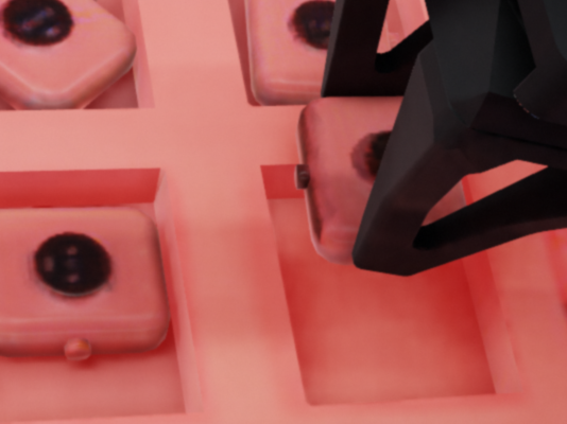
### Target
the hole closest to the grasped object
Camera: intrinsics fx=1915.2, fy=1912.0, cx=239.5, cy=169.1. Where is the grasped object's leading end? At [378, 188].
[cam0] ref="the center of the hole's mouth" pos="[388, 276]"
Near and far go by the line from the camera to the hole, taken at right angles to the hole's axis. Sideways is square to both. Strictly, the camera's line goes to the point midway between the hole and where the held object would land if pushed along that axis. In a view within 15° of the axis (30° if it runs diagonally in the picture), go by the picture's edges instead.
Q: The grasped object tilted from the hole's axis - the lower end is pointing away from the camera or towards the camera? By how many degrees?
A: away, 2 degrees
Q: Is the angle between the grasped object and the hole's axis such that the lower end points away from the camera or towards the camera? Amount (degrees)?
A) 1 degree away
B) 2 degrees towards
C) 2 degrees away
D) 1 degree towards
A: C
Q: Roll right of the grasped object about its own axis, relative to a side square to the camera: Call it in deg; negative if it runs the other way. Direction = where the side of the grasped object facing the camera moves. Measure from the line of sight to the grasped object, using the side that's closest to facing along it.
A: 23
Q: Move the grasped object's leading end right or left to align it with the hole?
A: right
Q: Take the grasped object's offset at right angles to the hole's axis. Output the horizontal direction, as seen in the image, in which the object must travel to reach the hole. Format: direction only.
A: right
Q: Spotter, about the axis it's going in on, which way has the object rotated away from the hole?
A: Clockwise
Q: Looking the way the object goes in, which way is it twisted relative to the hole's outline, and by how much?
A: Clockwise, 3°
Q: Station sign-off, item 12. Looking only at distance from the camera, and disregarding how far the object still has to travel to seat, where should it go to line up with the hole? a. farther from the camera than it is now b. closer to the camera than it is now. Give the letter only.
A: b
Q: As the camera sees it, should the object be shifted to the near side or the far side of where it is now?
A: the near side
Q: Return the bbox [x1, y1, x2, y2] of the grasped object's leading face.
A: [291, 112, 470, 269]
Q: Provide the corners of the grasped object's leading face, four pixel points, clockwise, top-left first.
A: [291, 114], [438, 112], [470, 265], [314, 269]
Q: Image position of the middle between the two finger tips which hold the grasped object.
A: [361, 183]
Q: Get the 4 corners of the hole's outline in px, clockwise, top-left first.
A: [258, 164], [462, 159], [525, 395], [305, 406]
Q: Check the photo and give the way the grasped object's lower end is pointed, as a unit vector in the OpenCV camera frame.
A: [-0.12, 0.57, 0.81]
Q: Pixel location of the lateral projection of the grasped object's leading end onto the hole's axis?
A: [395, 259]
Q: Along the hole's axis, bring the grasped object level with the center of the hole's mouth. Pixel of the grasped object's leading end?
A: [371, 205]
